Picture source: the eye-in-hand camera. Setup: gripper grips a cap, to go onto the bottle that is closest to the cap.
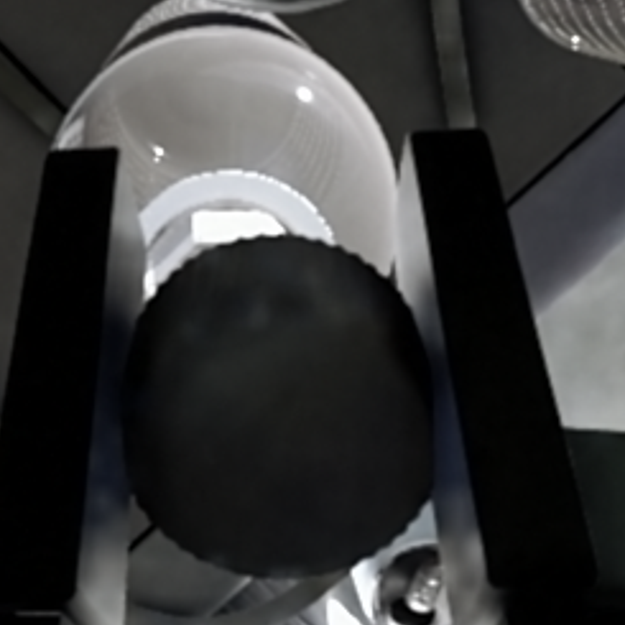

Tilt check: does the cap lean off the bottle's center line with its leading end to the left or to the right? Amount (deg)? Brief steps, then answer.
Leading end at [276, 370]
10 mm back along its center line: [279, 436]
If it were straight, that would be at [287, 425]
The difference has a component of 9.5 px to the left
At about 11.34 px/mm, that's 9.5 / 11.34 = 0.8 mm
Its tail end leans asin(0.8 / 10) = 5° that way, so its leading end points to the right
So: right, 5°
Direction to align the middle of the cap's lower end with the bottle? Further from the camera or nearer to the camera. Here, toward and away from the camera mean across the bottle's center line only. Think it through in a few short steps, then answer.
Leading end at [276, 370], bottle at [231, 319]
Gap along the axis ≈ 22.7 mm
Pushed straight on, it lands at [259, 282]
Its miss has a component of 32.4 px nearer to the camera
Scale that way ≈ 7.67 px/mm
Offset = 32.4 / 7.67 = 4.2 mm
So: further
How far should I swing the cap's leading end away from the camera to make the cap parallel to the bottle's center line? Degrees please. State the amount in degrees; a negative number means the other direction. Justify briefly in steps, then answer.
If it were straight, the cap would be seen about 27° from end-on
It's seen about 33° from end-on
Its tail end leans 33 - 27 = 6° further from the camera, so its leading end points nearer to the camera
So: 6
